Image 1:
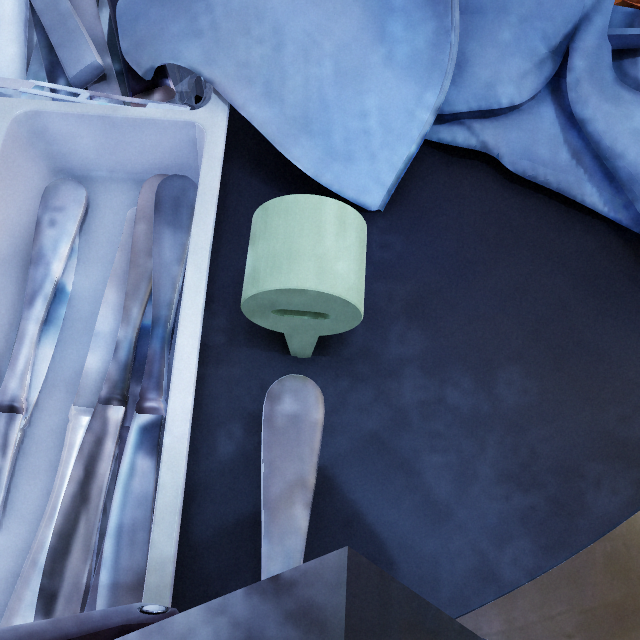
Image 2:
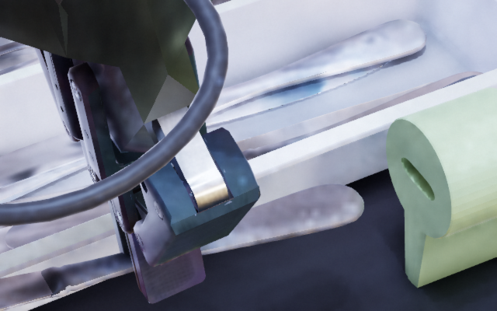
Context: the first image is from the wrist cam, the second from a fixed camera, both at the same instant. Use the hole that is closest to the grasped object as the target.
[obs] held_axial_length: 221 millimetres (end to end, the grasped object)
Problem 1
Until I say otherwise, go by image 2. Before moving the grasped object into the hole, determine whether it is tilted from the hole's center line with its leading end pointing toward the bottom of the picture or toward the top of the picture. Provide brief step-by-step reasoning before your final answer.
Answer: Leading end at (360, 196)
50 mm back along its center line: (234, 231)
If it were straight, that would be at (233, 242)
The difference has a component of 9.7 px toward the top of the picture
At about 2.92 px/mm, that's 9.7 / 2.92 = 3.3 mm
Its rear end leans asin(3.3 / 50) = 4° that way, so its leading end points toward the bottom of the picture
Answer: down

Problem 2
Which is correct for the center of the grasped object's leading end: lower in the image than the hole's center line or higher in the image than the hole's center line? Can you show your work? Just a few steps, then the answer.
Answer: Leading end at (360, 196), hole at (417, 178)
Gap along the axis ≈ 24.0 mm
Pushed straight in, it lands at (418, 175)
Its miss has a component of 2.6 px toward the top of the picture
Scale that way ≈ 2.78 px/mm
Offset = 2.6 / 2.78 = 0.9 mm
Answer: higher

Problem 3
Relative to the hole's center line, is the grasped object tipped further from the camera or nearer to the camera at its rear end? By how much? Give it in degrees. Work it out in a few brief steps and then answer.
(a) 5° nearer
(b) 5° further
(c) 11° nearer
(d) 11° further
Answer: If it were straight, the grasped object would be seen about 68° from end-on
It's seen about 63° from end-on
Its rear end leans 68 - 63 = 5° nearer to the camera, so its leading end points further from the camera
Answer: a

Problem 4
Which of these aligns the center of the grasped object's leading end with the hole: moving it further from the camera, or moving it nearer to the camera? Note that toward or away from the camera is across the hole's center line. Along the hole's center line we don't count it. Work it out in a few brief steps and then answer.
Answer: Image 2: leading end at (360, 196), hole at (417, 178)
Image 1: leading end at (296, 375), hole at (301, 314)
Let g be the gap along the axis, d the offset away from image 2's camera, and s the offset downward in image 2
s ≈ -0.9 mm
In image 2 it looks 21.3 mm out along the axis: 0.91 g + 0.42 d = 21.3
In image 1 it looks 0.1 mm across the axis (right is positive): -0.66 d + 0.75 s = 0.1
Solving: g = 23.9 mm, d = -1.2 mm
Answer: further

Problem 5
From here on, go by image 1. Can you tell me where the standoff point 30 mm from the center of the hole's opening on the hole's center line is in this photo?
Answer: (294, 392)

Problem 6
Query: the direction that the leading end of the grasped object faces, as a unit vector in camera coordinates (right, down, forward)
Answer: [0.05, -0.88, 0.47]

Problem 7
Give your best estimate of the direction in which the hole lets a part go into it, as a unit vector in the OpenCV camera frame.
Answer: [0.07, -0.92, 0.37]

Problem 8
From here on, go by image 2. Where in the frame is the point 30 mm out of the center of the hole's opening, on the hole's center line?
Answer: (345, 205)

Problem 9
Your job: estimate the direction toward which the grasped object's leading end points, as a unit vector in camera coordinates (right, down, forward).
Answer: [0.89, -0.23, 0.40]

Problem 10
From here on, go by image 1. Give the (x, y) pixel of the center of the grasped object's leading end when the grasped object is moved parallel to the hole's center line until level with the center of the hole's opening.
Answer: (302, 312)
